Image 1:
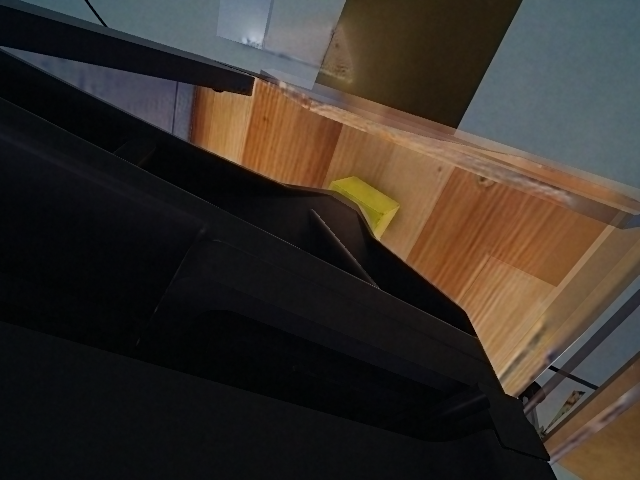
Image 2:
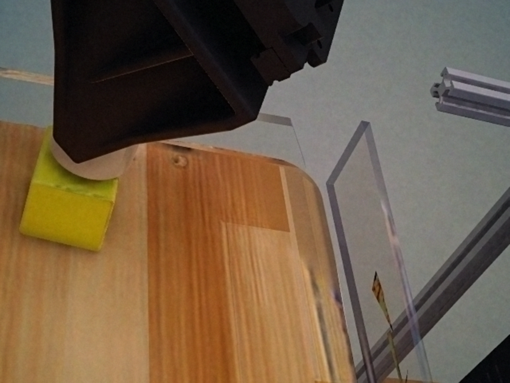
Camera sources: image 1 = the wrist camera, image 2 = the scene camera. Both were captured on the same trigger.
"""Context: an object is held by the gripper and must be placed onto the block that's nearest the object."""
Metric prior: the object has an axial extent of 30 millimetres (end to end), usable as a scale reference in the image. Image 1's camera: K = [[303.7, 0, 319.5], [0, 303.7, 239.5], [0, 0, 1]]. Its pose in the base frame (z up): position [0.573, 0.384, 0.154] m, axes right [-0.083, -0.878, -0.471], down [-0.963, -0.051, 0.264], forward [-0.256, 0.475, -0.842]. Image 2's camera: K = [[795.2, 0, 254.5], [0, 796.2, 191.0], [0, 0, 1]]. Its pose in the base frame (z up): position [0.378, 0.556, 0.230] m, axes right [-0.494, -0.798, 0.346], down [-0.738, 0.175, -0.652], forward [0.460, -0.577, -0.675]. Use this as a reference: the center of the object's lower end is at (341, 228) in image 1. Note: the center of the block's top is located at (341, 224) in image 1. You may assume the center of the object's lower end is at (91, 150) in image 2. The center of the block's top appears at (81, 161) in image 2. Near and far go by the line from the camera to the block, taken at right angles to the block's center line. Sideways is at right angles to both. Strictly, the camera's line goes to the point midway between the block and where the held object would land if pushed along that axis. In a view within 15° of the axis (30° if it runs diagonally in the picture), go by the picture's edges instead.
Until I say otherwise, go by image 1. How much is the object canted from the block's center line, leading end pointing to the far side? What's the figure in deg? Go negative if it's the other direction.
1
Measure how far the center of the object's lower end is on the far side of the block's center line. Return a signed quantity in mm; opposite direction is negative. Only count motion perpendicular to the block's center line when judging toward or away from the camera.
-2
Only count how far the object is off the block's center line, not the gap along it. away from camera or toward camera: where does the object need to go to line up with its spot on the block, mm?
away from camera, 2 mm
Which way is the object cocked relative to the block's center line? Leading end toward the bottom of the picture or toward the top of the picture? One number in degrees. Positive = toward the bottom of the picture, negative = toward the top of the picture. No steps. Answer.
-1
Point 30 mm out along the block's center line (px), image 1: (309, 241)
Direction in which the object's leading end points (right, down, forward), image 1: [0.45, -0.27, 0.85]
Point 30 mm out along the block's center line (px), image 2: (99, 98)
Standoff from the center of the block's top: 6 mm
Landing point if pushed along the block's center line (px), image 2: (87, 161)
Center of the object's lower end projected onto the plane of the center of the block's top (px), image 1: (346, 225)
